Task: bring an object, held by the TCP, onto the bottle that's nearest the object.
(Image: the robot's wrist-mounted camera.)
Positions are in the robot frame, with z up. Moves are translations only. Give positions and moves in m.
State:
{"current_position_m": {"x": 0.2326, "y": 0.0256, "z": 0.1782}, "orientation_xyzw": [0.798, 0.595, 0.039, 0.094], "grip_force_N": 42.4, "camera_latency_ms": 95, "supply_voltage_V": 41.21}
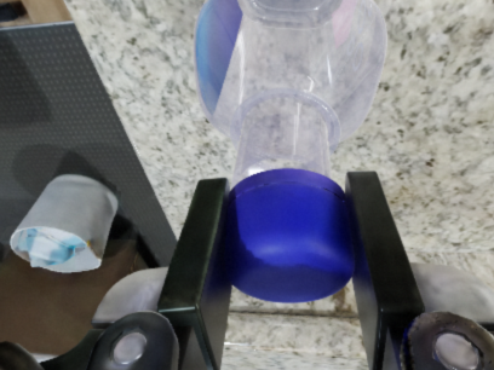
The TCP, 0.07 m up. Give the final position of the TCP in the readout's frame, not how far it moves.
{"x": 0.2326, "y": 0.0256, "z": 0.2482}
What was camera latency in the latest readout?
95 ms
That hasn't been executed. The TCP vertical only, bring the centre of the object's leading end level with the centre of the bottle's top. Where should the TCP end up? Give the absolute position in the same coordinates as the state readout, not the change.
{"x": 0.2326, "y": 0.0256, "z": 0.1767}
